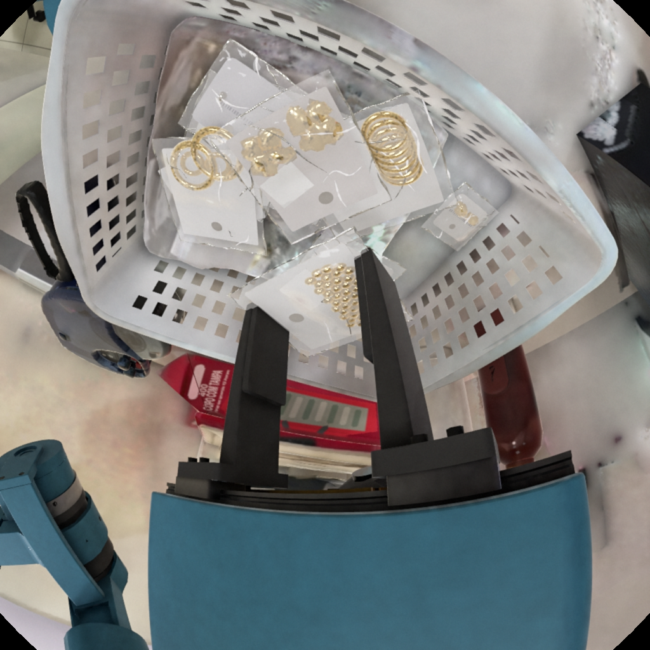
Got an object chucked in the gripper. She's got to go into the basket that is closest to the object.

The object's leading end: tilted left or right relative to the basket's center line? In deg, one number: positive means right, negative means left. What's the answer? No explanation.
-4
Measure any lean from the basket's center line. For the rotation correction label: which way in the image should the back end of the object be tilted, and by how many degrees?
Left, 4°
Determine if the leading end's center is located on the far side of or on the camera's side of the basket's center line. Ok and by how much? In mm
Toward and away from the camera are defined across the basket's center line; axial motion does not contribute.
far side, 9 mm
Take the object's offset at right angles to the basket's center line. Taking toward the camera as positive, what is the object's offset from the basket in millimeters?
-9 mm
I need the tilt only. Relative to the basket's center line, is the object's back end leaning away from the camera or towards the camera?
towards
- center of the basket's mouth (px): (305, 280)
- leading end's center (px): (317, 306)
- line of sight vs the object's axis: 49°
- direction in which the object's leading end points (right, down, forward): [0.00, -0.79, 0.61]
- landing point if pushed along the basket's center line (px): (318, 297)
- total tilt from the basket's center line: 4°
